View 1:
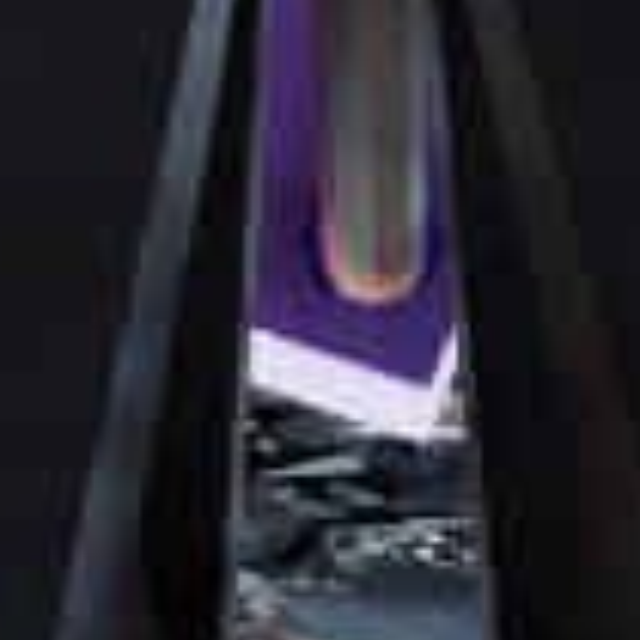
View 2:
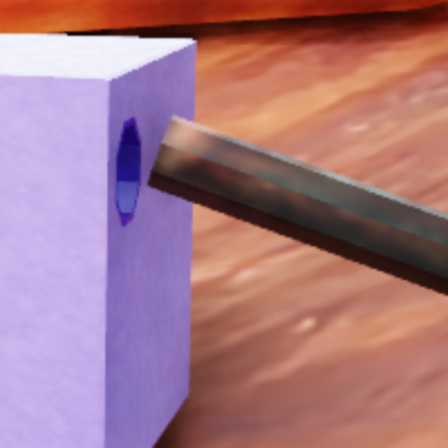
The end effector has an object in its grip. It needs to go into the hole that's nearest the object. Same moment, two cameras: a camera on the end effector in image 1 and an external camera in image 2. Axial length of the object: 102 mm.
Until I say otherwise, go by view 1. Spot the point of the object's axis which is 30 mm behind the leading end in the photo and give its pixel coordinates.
(367, 47)
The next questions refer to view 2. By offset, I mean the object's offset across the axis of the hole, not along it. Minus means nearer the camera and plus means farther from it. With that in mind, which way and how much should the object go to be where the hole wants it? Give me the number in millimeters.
+1.7 mm
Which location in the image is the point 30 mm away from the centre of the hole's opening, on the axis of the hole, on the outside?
(431, 189)
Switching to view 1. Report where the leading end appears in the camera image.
(375, 267)
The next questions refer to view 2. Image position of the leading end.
(159, 150)
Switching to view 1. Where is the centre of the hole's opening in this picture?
(372, 243)
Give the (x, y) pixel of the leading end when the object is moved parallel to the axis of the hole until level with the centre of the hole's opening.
(375, 276)
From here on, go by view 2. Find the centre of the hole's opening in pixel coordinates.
(128, 171)
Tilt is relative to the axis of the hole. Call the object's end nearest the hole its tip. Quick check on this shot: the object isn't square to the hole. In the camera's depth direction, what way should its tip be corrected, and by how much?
Away from the camera, 11°
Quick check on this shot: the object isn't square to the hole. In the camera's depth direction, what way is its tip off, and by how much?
Toward the camera, 11°
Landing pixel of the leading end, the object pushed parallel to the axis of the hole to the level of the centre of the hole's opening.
(126, 148)
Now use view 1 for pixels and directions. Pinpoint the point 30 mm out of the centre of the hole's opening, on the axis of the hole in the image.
(365, 149)
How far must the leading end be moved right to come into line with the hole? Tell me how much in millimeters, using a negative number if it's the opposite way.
-0.2
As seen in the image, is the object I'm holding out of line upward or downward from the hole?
downward
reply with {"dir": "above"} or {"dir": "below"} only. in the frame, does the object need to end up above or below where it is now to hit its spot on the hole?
{"dir": "above"}
